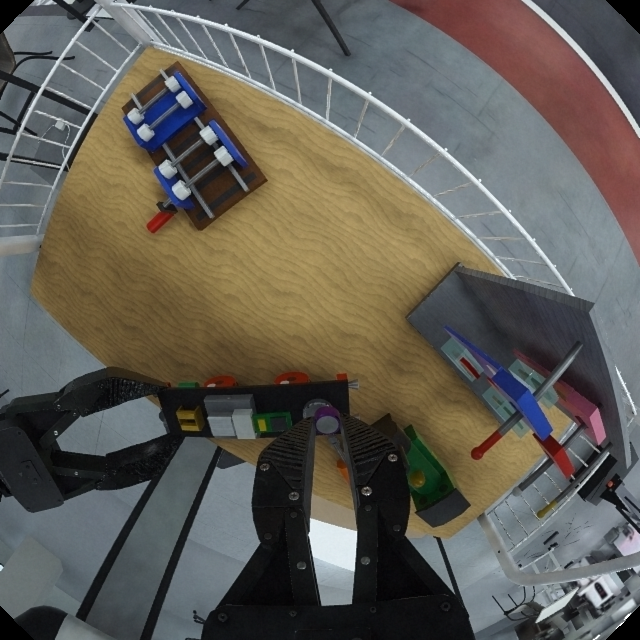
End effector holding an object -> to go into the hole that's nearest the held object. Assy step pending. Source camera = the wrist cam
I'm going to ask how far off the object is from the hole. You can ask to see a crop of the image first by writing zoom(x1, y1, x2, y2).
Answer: zoom(290, 340, 390, 440)
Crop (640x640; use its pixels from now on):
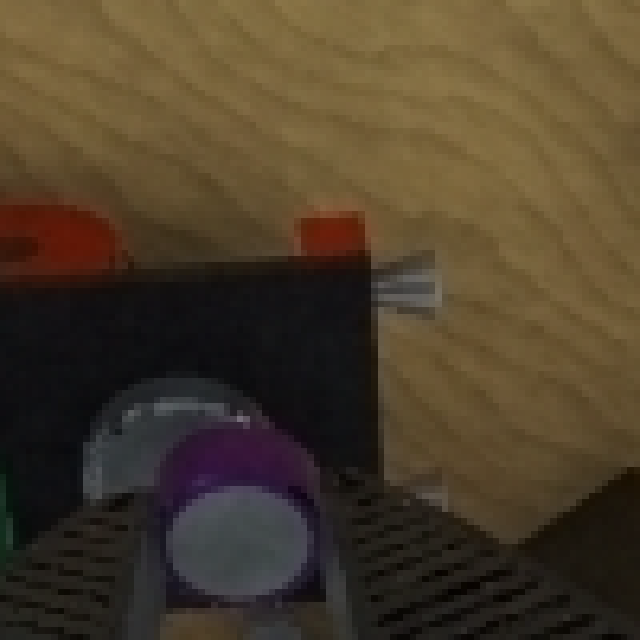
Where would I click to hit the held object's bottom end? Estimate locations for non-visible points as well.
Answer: (236, 488)
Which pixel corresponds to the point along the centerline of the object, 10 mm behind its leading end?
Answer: (239, 544)
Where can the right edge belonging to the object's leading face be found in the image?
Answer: (320, 485)
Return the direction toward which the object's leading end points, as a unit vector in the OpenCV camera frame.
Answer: [-0.01, -0.29, 0.96]
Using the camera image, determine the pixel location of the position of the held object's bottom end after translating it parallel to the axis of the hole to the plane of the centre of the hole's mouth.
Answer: (232, 413)
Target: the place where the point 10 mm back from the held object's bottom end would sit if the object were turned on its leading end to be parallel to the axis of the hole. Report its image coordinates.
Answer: (239, 542)
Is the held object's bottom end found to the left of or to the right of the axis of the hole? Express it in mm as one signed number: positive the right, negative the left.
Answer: 6.1
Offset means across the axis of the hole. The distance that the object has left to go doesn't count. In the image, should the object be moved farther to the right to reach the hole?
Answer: No
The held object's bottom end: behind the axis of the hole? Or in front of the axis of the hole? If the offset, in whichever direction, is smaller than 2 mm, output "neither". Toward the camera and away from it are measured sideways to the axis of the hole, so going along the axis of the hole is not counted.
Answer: In front
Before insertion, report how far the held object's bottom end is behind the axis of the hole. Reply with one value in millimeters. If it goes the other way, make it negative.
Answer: -9.6
